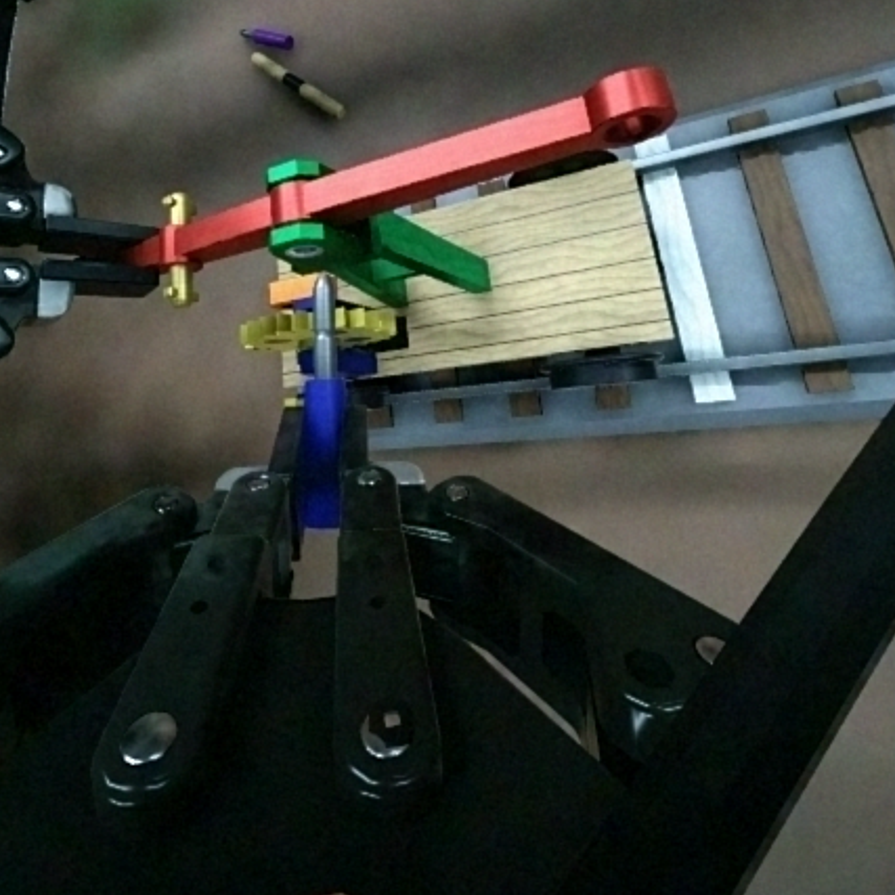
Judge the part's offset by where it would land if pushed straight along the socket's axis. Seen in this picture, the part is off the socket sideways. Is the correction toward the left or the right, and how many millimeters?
Toward the left, 5 mm
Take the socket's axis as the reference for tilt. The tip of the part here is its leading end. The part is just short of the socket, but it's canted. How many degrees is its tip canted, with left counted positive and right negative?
-3°
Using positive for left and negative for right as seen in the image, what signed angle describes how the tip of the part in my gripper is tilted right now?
-3°
